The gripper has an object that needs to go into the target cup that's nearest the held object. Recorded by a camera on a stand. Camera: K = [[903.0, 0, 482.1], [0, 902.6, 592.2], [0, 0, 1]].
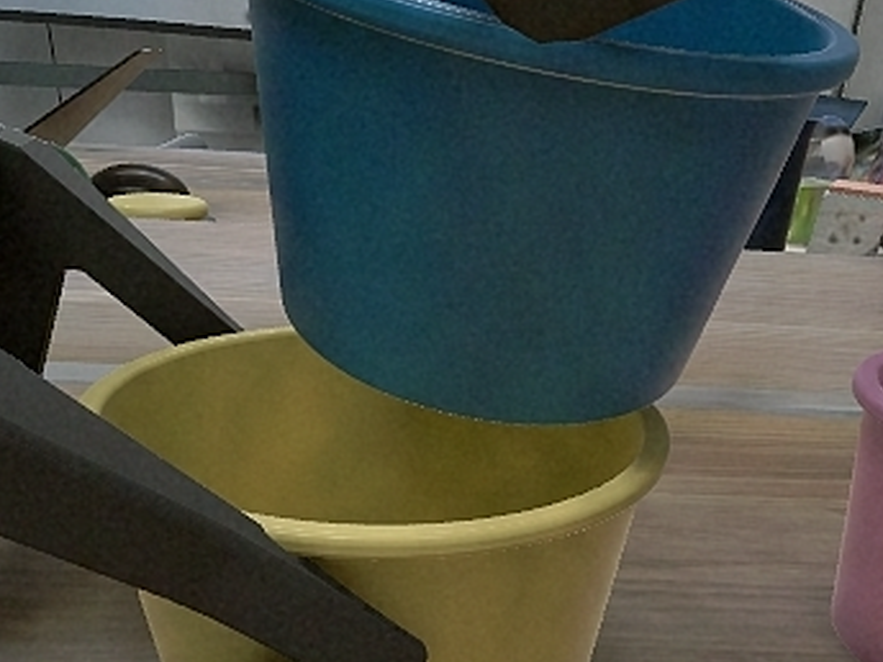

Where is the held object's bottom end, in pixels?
(486, 314)

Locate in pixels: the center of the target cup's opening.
(379, 402)

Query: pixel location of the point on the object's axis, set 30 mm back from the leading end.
(522, 119)

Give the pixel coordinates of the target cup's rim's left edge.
(107, 390)

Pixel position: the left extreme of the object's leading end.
(281, 285)

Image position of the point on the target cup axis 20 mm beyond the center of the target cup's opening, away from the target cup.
(379, 269)

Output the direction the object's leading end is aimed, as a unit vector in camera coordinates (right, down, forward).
[-0.16, 0.72, 0.67]

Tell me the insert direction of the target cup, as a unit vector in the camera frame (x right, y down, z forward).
[-0.06, 0.85, 0.52]

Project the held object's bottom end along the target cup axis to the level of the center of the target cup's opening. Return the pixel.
(483, 378)

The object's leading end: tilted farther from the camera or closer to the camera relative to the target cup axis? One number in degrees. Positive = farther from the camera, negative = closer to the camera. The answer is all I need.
12

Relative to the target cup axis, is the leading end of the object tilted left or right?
Left

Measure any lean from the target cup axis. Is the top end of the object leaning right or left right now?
Right

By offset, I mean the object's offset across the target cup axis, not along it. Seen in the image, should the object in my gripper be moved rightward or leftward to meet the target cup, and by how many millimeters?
Leftward, 16.8 mm

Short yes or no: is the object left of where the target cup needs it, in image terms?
No

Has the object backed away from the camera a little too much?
Yes

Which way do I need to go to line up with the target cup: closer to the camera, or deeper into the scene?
Closer to the camera.
